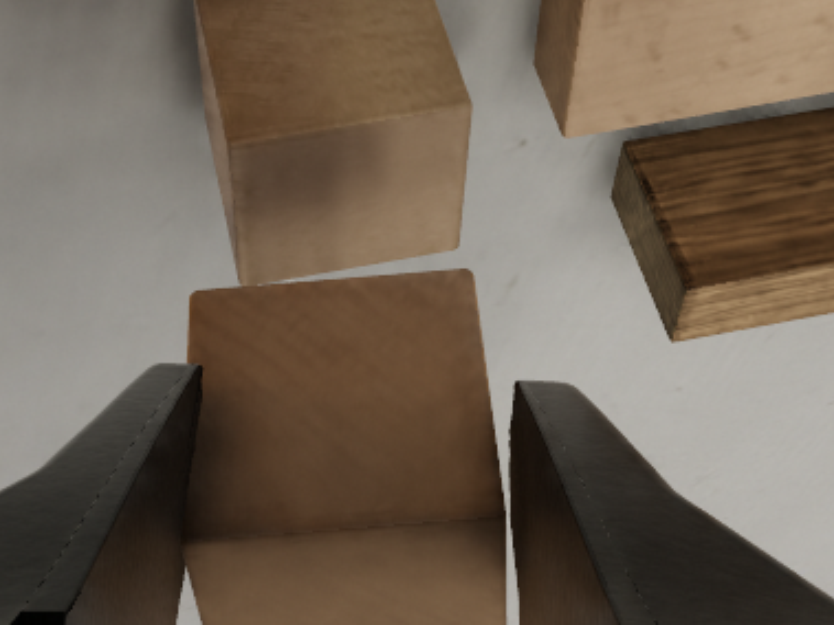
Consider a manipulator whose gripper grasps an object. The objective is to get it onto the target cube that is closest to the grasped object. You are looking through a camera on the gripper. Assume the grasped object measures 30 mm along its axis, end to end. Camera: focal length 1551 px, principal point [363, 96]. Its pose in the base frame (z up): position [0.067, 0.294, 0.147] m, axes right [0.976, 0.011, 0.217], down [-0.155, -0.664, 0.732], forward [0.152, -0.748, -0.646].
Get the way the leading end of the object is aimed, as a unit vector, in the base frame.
[0.17, -0.11, -0.98]

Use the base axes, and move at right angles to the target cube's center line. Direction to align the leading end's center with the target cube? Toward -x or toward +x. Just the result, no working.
+x

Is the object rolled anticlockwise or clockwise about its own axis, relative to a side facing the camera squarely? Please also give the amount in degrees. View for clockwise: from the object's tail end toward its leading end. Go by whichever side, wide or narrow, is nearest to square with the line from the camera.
3° anticlockwise

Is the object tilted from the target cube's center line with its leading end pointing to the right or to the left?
Right

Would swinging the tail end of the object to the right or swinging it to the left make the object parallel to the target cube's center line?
Right

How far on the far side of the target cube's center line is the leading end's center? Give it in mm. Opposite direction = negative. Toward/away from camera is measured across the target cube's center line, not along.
-7

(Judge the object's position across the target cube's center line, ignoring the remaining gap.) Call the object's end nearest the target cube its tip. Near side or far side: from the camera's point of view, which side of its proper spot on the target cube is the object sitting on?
Near side

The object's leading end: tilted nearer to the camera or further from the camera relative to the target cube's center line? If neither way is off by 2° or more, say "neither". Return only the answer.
Further

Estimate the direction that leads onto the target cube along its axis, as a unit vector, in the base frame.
[0.00, 0.00, -1.00]

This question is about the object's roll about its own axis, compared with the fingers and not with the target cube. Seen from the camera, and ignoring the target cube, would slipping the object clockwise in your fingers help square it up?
Yes

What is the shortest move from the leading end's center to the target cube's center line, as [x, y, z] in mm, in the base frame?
[7.0, -6.5, 0.0]

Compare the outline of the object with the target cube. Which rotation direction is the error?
Counterclockwise

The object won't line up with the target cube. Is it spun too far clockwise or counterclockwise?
It's spun 4° too far counterclockwise.

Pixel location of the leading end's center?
[341, 363]

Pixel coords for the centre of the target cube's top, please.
[352, 202]

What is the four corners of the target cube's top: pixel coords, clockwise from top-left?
[226, 145], [476, 104], [461, 252], [238, 291]

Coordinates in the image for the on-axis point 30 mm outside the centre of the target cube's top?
[408, 409]

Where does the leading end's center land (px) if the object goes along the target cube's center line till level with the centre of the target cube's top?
[296, 179]
